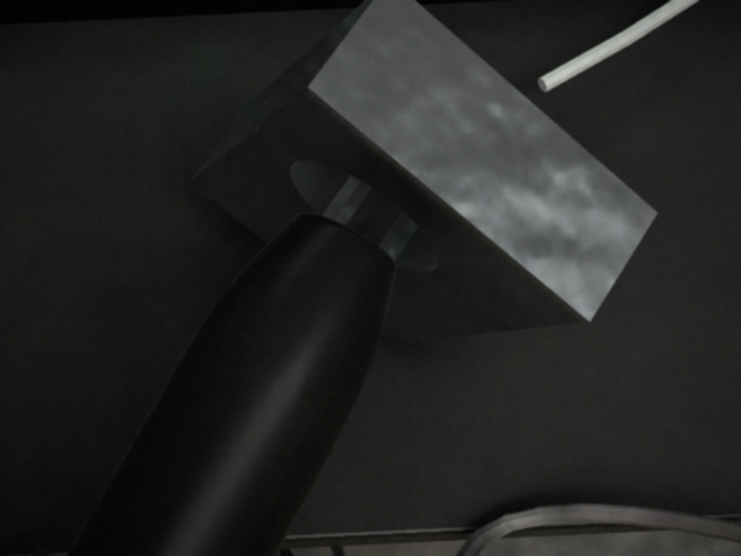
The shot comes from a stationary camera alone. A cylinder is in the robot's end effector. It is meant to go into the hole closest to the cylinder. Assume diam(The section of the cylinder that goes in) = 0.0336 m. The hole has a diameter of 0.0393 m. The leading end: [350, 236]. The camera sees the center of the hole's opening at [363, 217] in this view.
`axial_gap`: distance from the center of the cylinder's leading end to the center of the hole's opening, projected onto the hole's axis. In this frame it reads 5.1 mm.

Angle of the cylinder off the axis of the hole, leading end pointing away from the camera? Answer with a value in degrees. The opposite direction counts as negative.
-8.1
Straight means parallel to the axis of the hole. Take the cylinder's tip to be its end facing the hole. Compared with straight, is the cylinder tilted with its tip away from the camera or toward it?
It's tilted with its tip toward the camera.
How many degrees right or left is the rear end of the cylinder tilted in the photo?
5.7° right.
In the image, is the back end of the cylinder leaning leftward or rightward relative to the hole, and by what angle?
Rightward, 5.7°
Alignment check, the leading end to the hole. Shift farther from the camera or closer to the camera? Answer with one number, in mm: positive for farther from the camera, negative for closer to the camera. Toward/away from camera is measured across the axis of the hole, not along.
-0.4
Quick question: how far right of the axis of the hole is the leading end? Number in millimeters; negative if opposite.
+0.1
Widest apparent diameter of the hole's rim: 176 px
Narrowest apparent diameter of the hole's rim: 56 px
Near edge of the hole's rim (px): [380, 193]
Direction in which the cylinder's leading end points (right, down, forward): [0.48, -0.86, 0.14]
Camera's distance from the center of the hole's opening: 27.2 cm
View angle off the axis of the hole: 71.5 degrees
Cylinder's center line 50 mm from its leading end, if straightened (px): [219, 421]
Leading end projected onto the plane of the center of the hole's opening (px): [363, 218]
